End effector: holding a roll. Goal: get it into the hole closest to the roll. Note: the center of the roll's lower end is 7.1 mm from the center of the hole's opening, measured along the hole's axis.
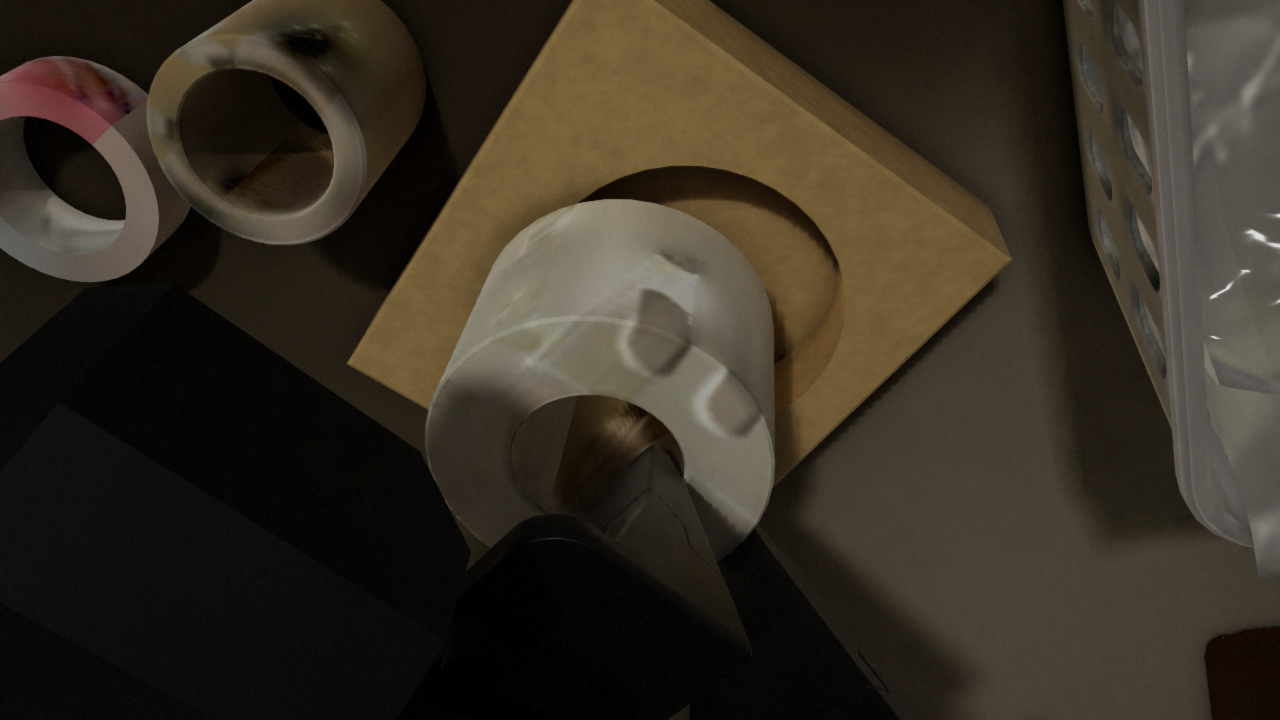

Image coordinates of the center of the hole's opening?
[687, 311]
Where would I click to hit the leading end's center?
[625, 333]
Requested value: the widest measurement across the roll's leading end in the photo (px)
294 px
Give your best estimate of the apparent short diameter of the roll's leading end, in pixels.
244 px
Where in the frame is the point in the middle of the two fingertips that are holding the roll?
[696, 498]
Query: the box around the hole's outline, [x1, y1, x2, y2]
[534, 165, 845, 433]
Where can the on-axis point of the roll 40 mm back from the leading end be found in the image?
[598, 459]
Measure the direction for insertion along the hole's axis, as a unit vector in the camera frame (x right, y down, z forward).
[0.09, -0.56, 0.82]
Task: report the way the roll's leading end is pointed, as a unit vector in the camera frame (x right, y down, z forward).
[0.10, -0.56, 0.82]
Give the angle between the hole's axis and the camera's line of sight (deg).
31°
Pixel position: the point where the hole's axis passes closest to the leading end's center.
[685, 329]
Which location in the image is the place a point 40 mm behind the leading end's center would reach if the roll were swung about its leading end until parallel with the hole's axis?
[600, 458]
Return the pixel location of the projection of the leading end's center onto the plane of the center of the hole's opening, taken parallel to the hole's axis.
[629, 315]
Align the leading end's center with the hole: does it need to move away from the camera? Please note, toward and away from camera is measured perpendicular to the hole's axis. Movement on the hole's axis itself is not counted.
No
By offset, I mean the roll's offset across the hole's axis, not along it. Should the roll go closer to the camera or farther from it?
Closer
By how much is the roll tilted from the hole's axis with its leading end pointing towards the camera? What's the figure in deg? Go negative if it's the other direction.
1
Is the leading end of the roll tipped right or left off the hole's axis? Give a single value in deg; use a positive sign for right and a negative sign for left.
1
